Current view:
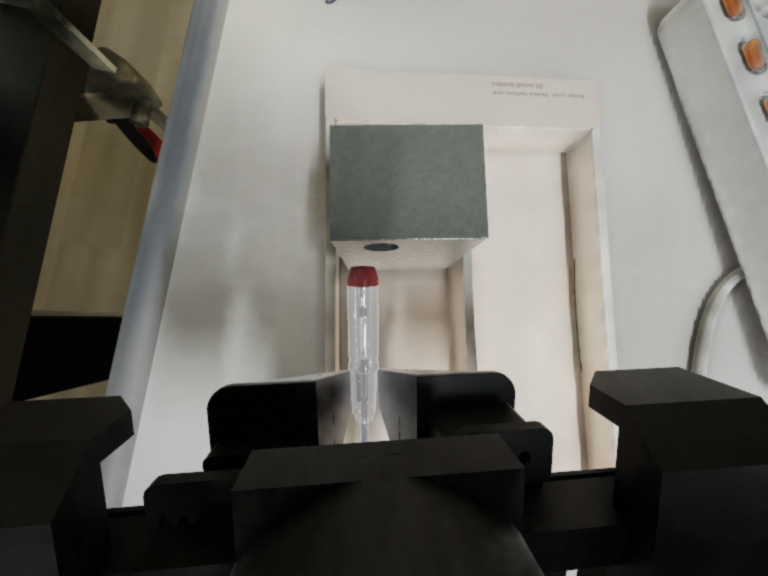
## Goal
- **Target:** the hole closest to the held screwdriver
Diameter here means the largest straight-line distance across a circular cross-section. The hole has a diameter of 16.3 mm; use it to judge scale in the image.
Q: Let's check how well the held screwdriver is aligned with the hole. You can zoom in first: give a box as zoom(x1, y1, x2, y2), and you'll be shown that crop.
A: zoom(290, 210, 470, 390)
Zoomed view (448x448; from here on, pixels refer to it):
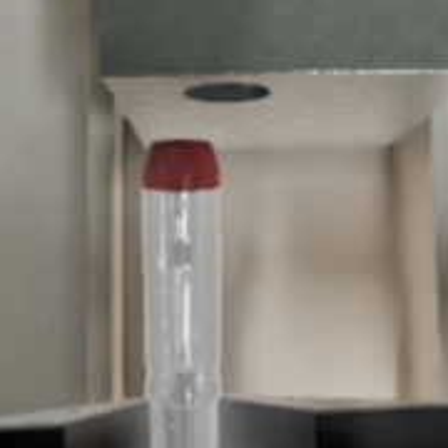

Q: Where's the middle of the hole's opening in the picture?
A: [227, 93]

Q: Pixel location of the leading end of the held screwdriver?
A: [180, 141]

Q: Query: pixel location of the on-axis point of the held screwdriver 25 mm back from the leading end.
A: [182, 269]

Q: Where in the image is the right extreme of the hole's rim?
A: [270, 93]

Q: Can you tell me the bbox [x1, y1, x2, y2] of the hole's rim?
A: [183, 82, 270, 102]

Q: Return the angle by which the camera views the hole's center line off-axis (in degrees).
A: 77

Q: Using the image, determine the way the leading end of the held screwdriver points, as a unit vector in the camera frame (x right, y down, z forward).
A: [0.00, -0.99, -0.14]

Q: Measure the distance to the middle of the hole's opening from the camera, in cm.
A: 14.3 cm

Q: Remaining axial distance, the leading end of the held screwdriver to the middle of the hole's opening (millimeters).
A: 8.0 mm

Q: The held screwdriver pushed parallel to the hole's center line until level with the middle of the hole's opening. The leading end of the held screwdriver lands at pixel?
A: [180, 99]

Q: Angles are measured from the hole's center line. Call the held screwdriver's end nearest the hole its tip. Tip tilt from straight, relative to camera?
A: 13° toward the camera.

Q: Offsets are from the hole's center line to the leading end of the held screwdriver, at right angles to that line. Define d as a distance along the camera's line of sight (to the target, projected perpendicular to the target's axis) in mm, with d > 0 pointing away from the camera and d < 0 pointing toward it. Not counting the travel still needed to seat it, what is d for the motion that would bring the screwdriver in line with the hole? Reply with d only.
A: -5.1

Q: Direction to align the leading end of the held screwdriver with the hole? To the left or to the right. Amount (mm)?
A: 8.9 mm right

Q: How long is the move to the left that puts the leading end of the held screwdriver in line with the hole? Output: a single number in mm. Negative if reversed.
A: -8.9
